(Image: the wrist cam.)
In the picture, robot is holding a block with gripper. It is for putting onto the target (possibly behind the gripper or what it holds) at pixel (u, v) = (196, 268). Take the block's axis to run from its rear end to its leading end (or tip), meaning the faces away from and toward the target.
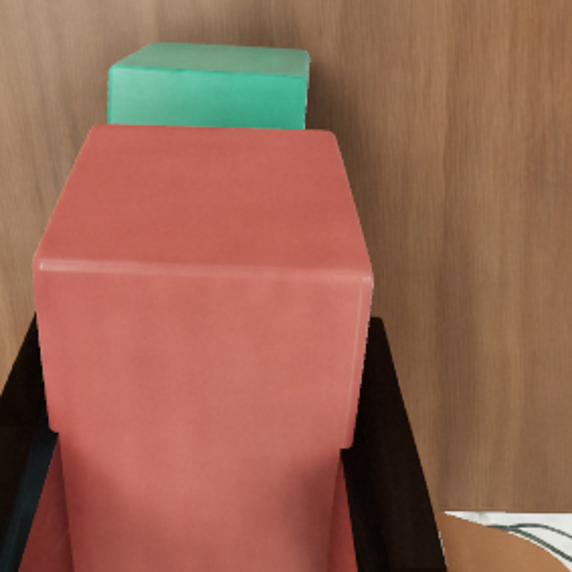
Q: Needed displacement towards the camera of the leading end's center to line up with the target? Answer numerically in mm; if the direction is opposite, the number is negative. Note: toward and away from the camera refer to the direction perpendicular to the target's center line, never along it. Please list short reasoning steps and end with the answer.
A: Leading end at (209, 323), target at (196, 268)
Gap along the axis ≈ 9.7 mm
Pushed straight on, it lands at (219, 292)
Its miss has a component of 14.8 px away from the camera
Scale that way ≈ 6.05 px/mm
Offset = 14.8 / 6.05 = 2.4 mm
=> 2.4

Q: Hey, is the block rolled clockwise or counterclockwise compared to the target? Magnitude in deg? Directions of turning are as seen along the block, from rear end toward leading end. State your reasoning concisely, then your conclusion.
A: Across its leading end, its midline runs from (104, 319) to (316, 328)
Matched to the target, that would run from (104, 317) to (316, 329)
So it's rolled about 1° counterclockwise
=> 1° counterclockwise

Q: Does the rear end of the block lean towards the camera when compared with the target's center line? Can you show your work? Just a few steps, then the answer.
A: If it were straight, the block would be seen about 30° from end-on
It's seen about 39° from end-on
Its rear end leans 39 - 30 = 9° away from the camera, so its leading end points towards the camera
=> no

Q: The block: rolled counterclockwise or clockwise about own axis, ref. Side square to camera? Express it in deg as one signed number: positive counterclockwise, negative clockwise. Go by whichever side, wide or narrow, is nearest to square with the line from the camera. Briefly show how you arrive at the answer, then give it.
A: Across its leading end, its midline runs from (104, 319) to (316, 328)
Square to the camera, that would run from (104, 315) to (315, 332)
So it's rolled about 3° counterclockwise
=> 3

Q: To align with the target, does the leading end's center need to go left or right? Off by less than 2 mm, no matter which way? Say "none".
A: left

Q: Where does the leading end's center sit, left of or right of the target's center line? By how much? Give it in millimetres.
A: 4.4 mm right
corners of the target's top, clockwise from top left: (104, 63), (310, 77), (279, 451), (102, 425)
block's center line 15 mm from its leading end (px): (203, 406)
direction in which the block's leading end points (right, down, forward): [0.07, -0.44, 0.90]
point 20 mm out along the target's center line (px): (169, 335)
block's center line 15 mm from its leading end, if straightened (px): (190, 386)
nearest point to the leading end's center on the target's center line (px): (184, 297)
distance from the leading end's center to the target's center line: 5.0 mm
